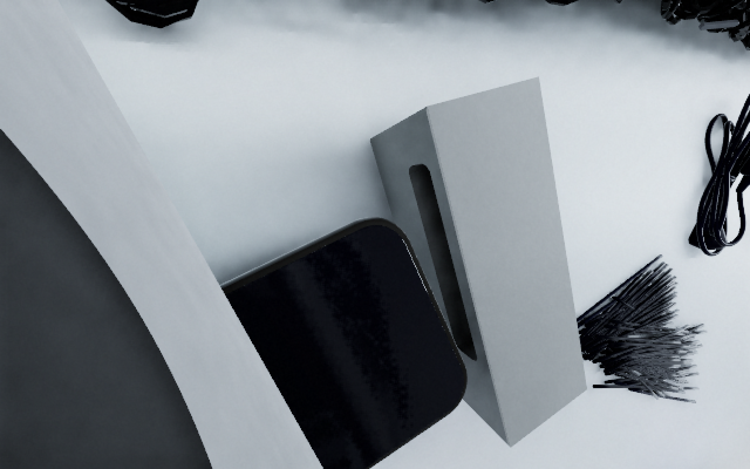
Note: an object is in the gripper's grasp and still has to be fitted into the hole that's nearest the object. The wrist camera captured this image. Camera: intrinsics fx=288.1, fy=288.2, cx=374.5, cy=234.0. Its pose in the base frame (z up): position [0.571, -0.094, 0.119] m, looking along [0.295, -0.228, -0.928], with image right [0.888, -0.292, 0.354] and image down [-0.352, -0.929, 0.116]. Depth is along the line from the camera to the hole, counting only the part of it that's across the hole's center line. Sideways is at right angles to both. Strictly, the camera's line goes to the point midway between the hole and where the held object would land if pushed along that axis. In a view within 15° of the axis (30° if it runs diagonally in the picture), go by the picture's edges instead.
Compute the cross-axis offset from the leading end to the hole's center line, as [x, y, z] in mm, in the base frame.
[0.0, 7.2, -4.4]

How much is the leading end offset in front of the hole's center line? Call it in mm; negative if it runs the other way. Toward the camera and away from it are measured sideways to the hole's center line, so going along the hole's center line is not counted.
0.4

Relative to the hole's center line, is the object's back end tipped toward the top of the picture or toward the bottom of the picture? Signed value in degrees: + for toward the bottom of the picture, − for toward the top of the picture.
3

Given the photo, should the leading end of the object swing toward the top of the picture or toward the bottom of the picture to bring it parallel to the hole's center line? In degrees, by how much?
3 degrees down

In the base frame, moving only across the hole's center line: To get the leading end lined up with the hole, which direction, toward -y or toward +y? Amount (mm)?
7.2 mm +y

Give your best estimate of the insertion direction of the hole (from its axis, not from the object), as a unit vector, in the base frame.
[1.00, 0.00, 0.00]

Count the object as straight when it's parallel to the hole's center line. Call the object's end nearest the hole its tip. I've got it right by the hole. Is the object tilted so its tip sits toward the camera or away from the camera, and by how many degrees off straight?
Tip toward the camera, 6°

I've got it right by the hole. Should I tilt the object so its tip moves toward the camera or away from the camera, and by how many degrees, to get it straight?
Tip away from the camera, 6°

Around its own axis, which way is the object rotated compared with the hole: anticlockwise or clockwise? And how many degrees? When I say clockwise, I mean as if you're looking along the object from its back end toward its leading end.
7 degrees anticlockwise
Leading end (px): (433, 300)
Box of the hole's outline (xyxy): [407, 162, 478, 364]
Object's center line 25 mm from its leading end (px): (369, 338)
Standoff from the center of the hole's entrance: 9.3 mm
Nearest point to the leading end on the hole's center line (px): (422, 278)
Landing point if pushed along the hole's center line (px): (455, 289)
